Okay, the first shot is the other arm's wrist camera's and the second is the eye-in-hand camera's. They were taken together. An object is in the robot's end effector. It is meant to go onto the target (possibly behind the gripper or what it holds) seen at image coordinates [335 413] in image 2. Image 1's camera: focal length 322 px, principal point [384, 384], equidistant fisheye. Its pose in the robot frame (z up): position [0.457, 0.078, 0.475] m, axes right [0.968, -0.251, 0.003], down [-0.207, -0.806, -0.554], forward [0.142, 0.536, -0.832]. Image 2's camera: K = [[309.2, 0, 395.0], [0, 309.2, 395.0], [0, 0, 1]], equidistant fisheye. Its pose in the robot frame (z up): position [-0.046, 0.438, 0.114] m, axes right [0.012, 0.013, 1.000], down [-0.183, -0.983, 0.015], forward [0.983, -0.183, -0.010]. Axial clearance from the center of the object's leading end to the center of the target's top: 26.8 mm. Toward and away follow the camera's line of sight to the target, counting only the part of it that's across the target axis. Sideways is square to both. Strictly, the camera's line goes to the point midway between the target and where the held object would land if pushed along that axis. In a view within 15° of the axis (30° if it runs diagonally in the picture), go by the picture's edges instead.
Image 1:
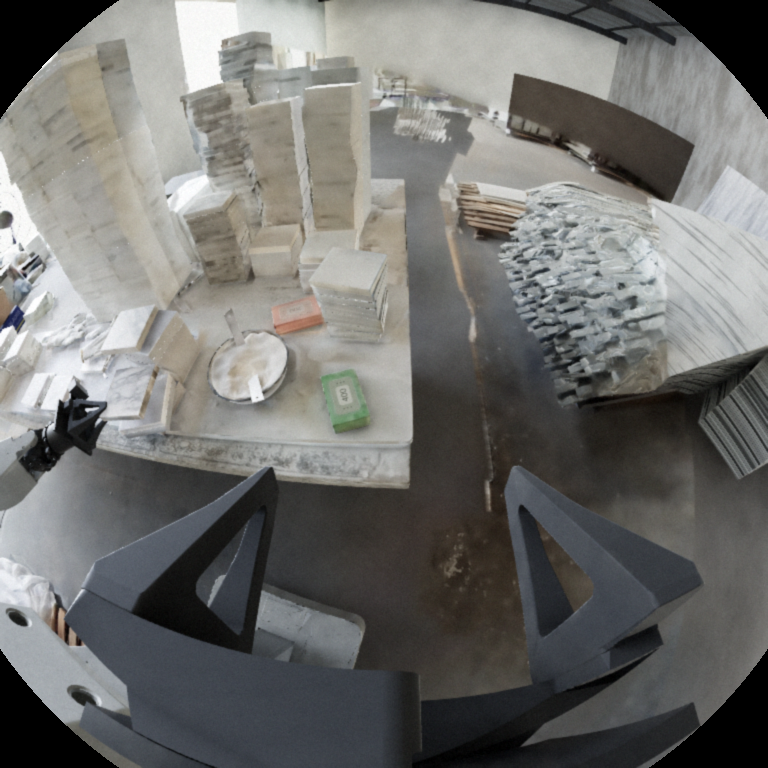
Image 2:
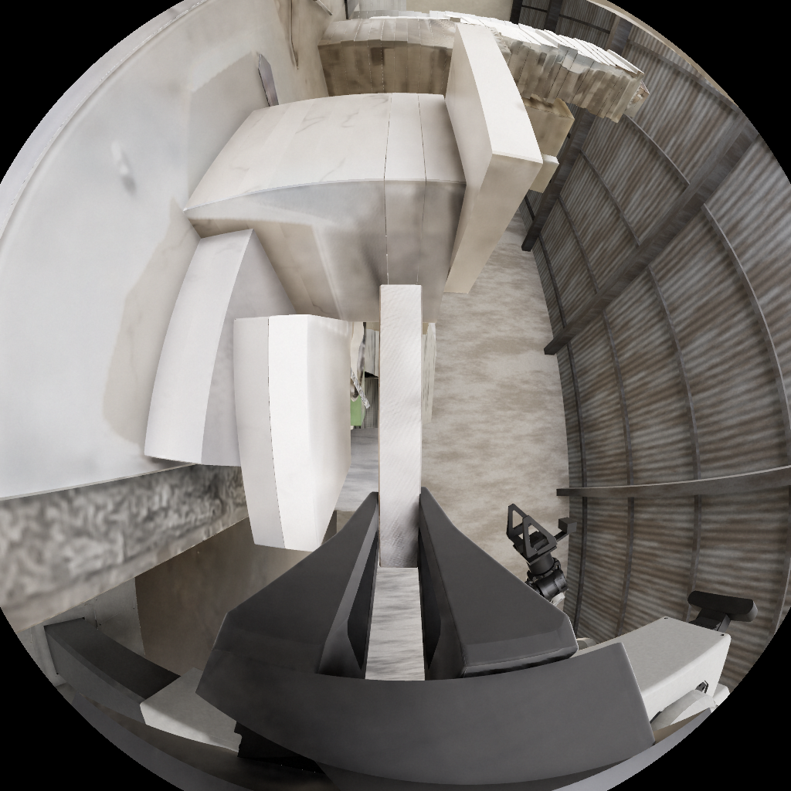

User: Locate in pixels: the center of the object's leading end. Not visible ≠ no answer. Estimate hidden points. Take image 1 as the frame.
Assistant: [130, 394]
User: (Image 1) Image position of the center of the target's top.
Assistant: [142, 401]
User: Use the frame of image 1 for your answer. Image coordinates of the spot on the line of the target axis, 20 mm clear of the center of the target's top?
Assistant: [136, 395]
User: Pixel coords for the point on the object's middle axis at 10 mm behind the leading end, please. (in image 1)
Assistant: [127, 391]
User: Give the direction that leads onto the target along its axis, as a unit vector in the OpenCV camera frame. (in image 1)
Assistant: [0.00, 0.55, 0.83]
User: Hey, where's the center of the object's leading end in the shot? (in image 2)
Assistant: [386, 419]
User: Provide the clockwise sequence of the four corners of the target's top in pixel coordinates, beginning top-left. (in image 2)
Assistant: [303, 306], [350, 321], [352, 462], [319, 553]
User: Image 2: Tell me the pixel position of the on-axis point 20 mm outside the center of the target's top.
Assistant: [373, 413]
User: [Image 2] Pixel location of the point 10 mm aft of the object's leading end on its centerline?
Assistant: [407, 419]
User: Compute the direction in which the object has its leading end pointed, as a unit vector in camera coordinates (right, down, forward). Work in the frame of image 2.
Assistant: [-1.00, -0.01, 0.02]
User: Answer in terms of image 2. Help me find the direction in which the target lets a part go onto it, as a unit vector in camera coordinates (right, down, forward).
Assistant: [-1.00, -0.02, 0.01]
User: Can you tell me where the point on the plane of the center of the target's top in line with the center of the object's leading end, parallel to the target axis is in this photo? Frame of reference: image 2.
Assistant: [332, 418]
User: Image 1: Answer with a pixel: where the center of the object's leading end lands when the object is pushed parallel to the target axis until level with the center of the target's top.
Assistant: [139, 403]
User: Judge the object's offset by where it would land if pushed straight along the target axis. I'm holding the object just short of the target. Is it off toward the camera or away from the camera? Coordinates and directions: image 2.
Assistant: It's off toward the camera.
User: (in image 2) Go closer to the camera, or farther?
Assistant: Farther.
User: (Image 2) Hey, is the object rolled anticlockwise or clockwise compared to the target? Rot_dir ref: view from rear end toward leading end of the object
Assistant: clockwise
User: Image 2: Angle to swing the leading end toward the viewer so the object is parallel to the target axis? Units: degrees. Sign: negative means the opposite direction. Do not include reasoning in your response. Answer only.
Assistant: 1
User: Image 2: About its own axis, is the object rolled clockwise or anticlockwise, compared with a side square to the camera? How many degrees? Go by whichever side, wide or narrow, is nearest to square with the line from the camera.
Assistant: 6° anticlockwise
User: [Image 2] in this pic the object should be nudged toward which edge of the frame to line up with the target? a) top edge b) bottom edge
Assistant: a
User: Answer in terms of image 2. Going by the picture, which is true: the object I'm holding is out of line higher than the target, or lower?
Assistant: lower
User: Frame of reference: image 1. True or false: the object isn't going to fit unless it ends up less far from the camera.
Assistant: True
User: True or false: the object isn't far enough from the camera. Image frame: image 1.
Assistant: False
